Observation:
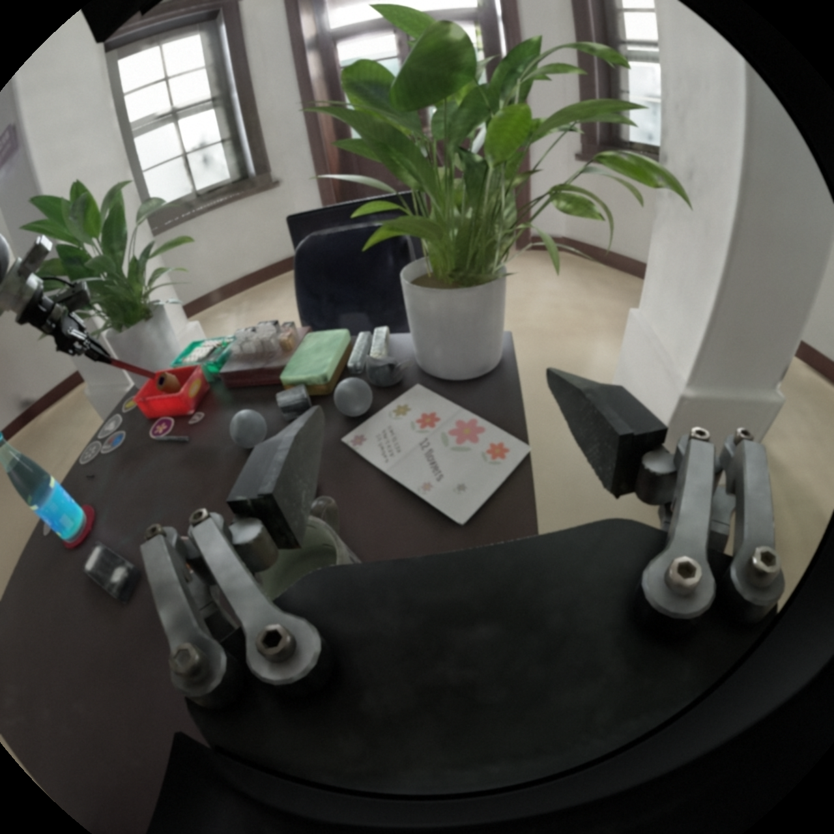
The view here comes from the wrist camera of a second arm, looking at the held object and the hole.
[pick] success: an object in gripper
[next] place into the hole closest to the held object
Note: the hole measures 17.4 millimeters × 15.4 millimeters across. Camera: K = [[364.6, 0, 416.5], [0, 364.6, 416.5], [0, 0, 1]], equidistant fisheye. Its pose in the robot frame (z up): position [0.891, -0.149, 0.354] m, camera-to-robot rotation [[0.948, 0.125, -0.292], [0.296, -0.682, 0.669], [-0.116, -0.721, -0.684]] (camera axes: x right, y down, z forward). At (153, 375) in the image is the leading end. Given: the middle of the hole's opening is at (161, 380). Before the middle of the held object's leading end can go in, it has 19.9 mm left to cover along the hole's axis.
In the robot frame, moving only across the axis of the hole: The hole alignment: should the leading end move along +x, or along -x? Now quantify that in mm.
Can't tell exactly from this view: somewhere between 8 mm -x and 9 mm +x. I'd look again from closer, or from another side.
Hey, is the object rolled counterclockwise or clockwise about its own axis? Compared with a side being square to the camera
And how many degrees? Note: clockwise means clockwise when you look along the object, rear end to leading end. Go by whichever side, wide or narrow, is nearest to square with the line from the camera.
Unclear from this view: somewhere between 25 degrees clockwise and 30 degrees counterclockwise. I'd look again from closer, or from another side.
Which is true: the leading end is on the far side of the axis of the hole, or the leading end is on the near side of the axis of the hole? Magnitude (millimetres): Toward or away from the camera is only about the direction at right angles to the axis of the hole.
Unclear from this view: probably between 1 mm to the far side and 18 mm to the far side. A closer look or another angle would help.
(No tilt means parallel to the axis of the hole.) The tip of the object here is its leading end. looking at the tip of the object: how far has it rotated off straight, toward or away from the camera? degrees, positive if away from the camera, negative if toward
-4°
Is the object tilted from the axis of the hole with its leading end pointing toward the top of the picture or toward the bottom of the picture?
Up
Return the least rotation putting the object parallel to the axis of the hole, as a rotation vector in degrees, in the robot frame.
[-2, 4, 3]
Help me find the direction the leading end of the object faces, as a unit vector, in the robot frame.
[0.08, 0.59, -0.81]
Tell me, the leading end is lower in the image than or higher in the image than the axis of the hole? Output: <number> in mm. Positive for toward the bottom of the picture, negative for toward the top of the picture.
-4
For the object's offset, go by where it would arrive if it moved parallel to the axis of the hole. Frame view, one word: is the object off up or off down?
up
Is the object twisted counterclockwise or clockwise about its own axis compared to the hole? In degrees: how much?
Unclear from this view: somewhere between 44 degrees clockwise and 11 degrees counterclockwise. A closer look or another angle would help.
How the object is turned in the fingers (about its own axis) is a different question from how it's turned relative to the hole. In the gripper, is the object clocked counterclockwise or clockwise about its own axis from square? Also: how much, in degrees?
Hard to tell from this view: somewhere between 11 degrees clockwise and 44 degrees counterclockwise. A closer look or another angle would help.
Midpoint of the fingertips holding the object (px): (111, 360)
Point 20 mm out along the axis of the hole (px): (153, 377)
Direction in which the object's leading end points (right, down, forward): [0.34, 0.19, 0.92]
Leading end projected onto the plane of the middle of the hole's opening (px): (161, 378)
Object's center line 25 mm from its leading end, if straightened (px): (144, 371)
